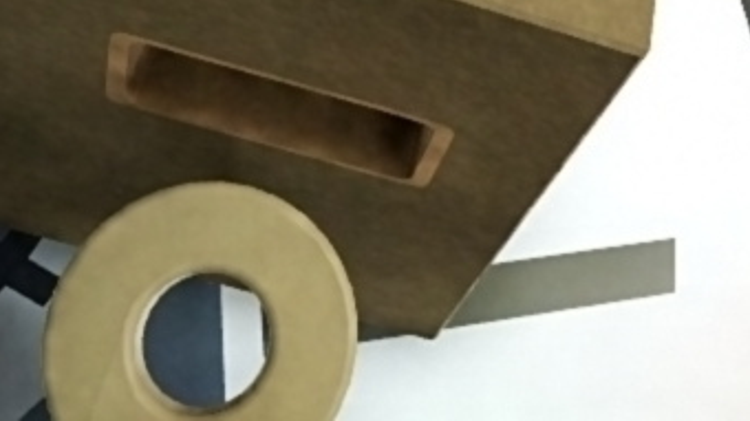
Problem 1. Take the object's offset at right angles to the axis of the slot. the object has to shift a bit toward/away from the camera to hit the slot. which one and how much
toward, 1.5 mm

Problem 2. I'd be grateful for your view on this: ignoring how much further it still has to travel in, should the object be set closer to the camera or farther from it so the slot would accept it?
closer

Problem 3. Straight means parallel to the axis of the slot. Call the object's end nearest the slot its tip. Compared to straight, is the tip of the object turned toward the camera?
Yes
